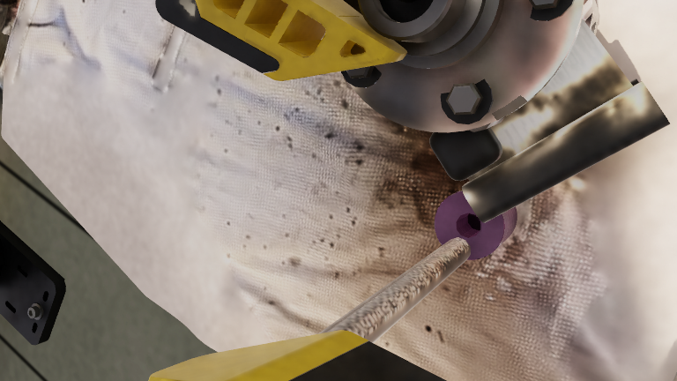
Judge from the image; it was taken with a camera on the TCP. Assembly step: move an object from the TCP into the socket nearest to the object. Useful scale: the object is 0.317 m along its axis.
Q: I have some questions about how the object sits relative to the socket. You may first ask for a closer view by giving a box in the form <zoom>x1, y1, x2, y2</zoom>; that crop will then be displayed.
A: <zoom>410, 180, 510, 280</zoom>
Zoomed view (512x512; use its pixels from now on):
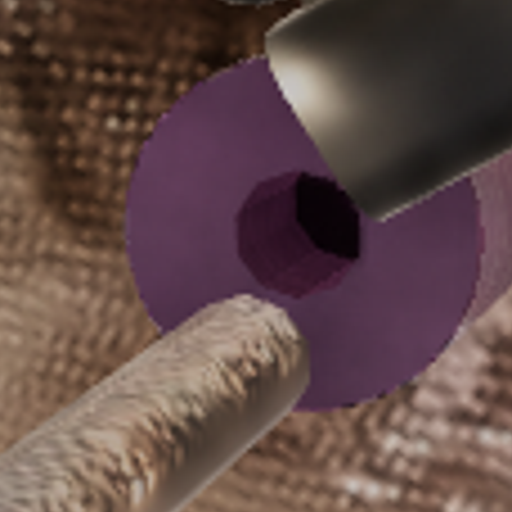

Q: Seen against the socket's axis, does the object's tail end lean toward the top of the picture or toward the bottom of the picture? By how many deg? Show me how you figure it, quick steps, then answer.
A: Leading end at [251, 356]
30 mm back along its center line: [150, 437]
If it were straight, that would be at [162, 420]
The difference has a component of 18.0 px toward the bottom of the picture
At about 11.99 px/mm, that's 18.0 / 11.99 = 1.5 mm
Its tail end leans asin(1.5 / 30) = 3° that way, so its leading end points toward the top of the picture
=> 3 degrees down

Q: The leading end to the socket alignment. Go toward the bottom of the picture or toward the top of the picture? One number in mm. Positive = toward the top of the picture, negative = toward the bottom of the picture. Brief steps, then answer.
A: Leading end at [251, 356], socket at [297, 234]
Gap along the axis ≈ 25.4 mm
Pushed straight in, it lands at [313, 310]
Its miss has a component of 75.2 px toward the bottom of the picture
Scale that way ≈ 9.97 px/mm
Offset = 75.2 / 9.97 = 7.5 mm
=> 7.5
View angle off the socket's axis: 15 degrees
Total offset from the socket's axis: 7.8 mm
